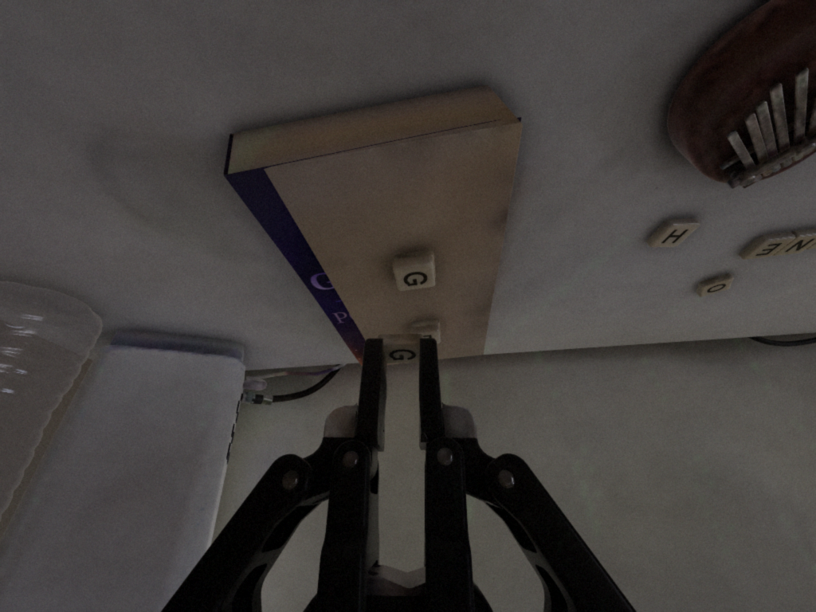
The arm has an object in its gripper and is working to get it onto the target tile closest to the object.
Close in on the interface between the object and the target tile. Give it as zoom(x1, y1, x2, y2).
zoom(310, 220, 450, 360)
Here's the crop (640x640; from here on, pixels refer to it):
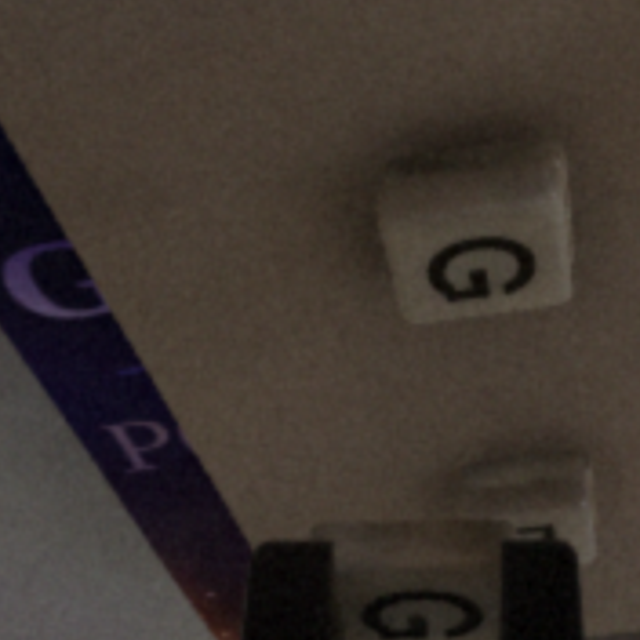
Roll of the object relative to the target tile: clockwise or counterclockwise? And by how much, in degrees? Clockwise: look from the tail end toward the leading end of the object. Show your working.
Across its leading end, its midline runs from (319, 569) to (516, 565)
Matched to the target tile, that would run from (320, 573) to (516, 561)
So it's rolled about 6° clockwise
Answer: 6 degrees clockwise
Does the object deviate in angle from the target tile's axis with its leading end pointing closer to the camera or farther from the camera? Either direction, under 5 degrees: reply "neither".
neither
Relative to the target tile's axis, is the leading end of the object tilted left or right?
Right
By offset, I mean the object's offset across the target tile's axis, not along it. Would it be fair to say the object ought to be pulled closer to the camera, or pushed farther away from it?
pulled
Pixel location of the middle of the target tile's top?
(479, 266)
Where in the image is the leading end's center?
(417, 567)
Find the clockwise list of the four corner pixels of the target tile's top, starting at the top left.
(374, 221), (564, 195), (574, 307), (405, 329)
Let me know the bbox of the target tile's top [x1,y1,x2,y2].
[374, 195, 574, 329]
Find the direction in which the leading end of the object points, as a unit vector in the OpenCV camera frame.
[0.00, -0.82, 0.57]
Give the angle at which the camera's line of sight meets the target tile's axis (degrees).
52
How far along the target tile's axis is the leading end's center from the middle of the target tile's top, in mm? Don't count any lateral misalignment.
32.8 mm
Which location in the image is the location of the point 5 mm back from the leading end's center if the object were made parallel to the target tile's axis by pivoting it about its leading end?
(420, 615)
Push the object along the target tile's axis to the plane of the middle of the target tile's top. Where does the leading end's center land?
(401, 298)
